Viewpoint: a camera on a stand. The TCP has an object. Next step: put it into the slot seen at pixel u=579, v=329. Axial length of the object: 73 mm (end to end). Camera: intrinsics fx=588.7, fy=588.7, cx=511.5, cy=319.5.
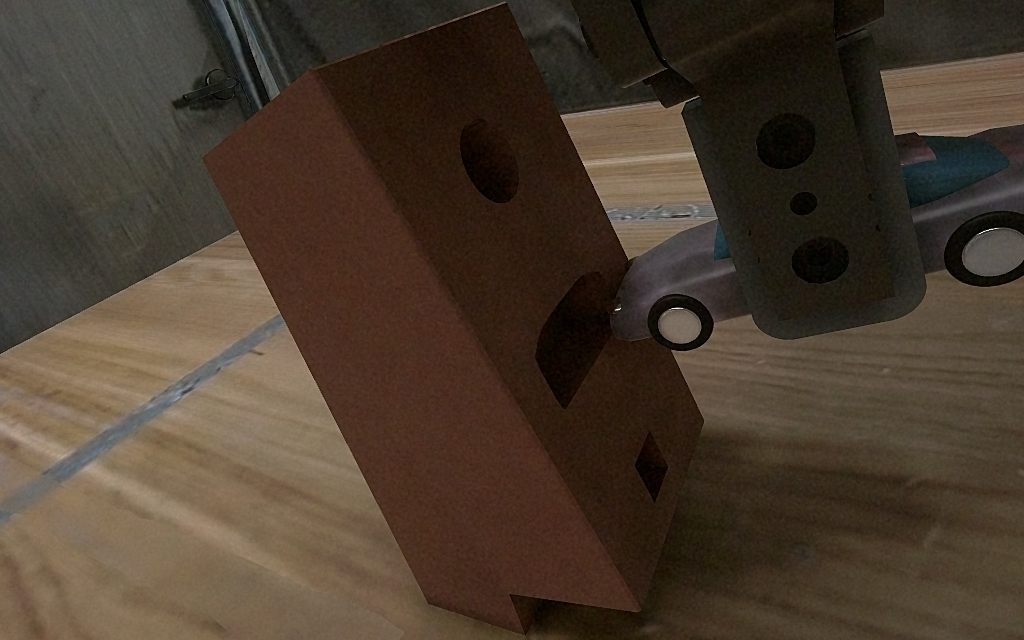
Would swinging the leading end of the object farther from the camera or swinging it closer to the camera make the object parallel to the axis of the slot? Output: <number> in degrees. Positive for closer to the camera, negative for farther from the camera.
-9
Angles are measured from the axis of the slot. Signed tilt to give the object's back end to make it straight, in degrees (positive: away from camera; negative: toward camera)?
-9°
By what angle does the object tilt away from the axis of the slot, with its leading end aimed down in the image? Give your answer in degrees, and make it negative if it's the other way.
2
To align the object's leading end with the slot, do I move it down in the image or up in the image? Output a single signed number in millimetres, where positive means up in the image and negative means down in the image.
-3.8
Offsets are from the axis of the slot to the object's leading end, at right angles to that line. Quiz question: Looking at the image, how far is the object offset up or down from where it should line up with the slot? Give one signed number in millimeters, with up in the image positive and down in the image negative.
+3.8 mm
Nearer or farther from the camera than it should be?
farther
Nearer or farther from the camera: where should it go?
nearer
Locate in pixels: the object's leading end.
[616, 300]
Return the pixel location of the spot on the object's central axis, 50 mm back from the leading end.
[908, 220]
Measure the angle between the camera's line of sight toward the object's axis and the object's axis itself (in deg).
70 degrees
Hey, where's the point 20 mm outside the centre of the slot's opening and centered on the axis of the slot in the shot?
[681, 308]
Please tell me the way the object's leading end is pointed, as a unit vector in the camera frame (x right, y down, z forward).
[-0.83, 0.24, 0.50]
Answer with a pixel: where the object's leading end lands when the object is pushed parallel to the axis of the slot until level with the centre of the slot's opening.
[609, 302]
